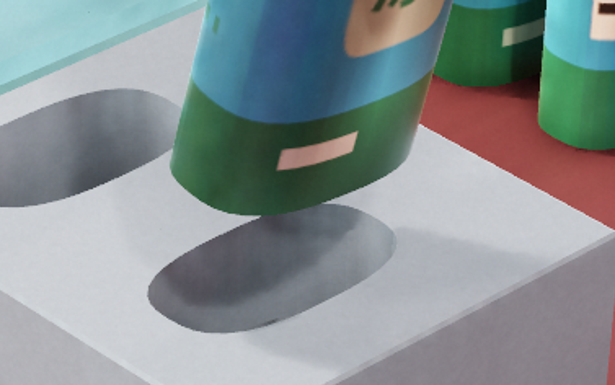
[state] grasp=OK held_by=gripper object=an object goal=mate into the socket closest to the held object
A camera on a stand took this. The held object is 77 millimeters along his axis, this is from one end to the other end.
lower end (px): (292, 153)
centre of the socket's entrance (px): (273, 266)
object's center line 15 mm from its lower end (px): (315, 63)
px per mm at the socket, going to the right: 7.2
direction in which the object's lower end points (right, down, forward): [-0.23, 0.77, 0.60]
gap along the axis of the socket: 20 mm
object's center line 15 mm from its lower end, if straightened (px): (296, 58)
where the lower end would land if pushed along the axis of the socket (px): (287, 274)

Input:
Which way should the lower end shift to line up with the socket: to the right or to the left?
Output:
left

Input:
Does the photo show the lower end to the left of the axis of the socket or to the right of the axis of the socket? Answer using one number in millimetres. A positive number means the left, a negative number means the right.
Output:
-2

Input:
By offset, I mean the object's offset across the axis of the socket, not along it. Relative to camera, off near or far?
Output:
Near

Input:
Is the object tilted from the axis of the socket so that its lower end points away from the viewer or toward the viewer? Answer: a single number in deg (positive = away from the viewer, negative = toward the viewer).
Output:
3

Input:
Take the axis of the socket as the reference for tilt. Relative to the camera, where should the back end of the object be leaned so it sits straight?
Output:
Away from the camera
